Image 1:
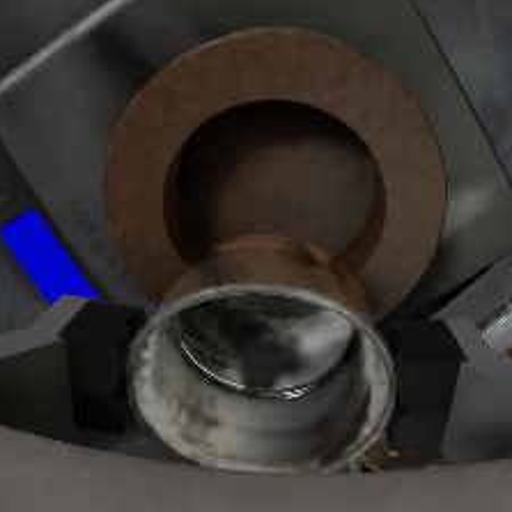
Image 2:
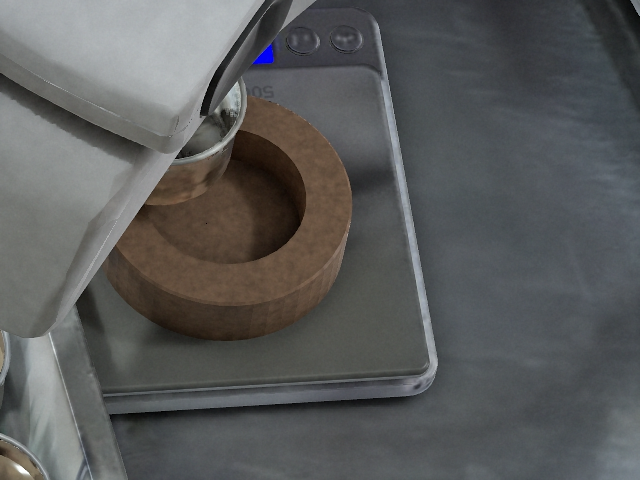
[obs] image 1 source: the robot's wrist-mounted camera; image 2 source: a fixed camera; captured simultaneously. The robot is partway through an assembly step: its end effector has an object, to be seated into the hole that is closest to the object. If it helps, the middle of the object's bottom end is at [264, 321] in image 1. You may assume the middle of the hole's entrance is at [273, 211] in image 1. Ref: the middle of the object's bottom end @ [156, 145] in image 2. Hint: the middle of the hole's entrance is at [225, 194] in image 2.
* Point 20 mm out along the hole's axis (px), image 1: [269, 259]
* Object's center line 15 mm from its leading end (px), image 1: [261, 367]
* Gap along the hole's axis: 6 mm
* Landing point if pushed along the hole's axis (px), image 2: [155, 157]
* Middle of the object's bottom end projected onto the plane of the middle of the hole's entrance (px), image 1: [265, 306]
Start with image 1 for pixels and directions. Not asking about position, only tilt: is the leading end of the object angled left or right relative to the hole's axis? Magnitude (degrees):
1° left
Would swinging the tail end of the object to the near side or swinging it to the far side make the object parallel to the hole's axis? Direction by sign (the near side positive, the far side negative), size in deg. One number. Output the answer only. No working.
-1
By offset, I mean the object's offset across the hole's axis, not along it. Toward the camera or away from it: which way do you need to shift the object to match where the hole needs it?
Toward
